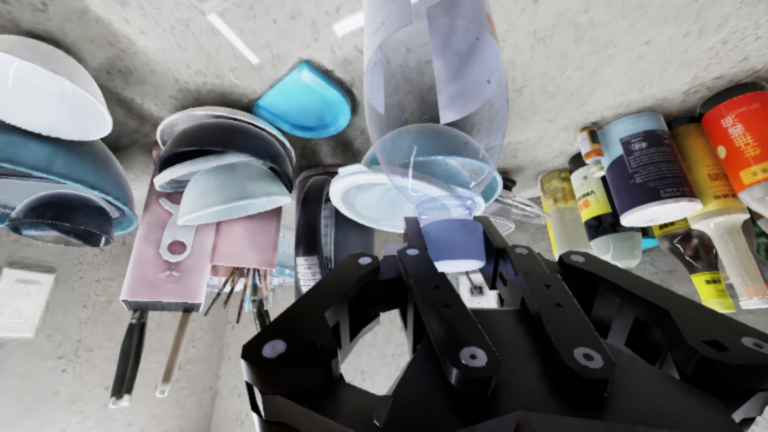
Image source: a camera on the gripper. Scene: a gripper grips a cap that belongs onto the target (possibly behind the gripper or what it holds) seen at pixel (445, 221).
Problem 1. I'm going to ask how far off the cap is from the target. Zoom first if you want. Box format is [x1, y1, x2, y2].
[400, 170, 520, 290]
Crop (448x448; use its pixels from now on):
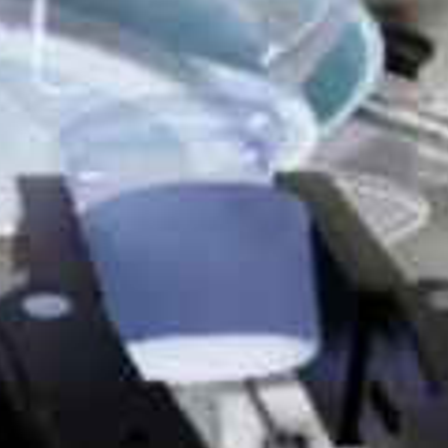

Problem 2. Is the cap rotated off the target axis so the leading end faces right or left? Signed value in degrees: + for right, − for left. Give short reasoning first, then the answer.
Leading end at (187, 220)
10 mm back along its center line: (193, 295)
If it were straight, that would be at (195, 294)
The difference has a component of 1.4 px left
At about 8.03 px/mm, that's 1.4 / 8.03 = 0.2 mm
Its rear end leans asin(0.2 / 10) = 1° that way, so its leading end points right
So: 1

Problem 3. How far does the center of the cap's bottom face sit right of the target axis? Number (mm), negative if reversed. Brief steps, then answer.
Leading end at (187, 220), target at (169, 190)
Gap along the axis ≈ 3.6 mm
Pushed straight on, it lands at (184, 194)
Its miss has a component of 13.9 px right
Scale that way ≈ 7.8 px/mm
Offset = 13.9 / 7.8 = 1.8 mm
So: 1.8

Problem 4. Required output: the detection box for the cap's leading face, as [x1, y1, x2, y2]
[71, 179, 307, 254]

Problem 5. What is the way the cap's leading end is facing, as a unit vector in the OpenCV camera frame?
[-0.01, -0.93, 0.35]

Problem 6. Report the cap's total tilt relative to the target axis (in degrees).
2°
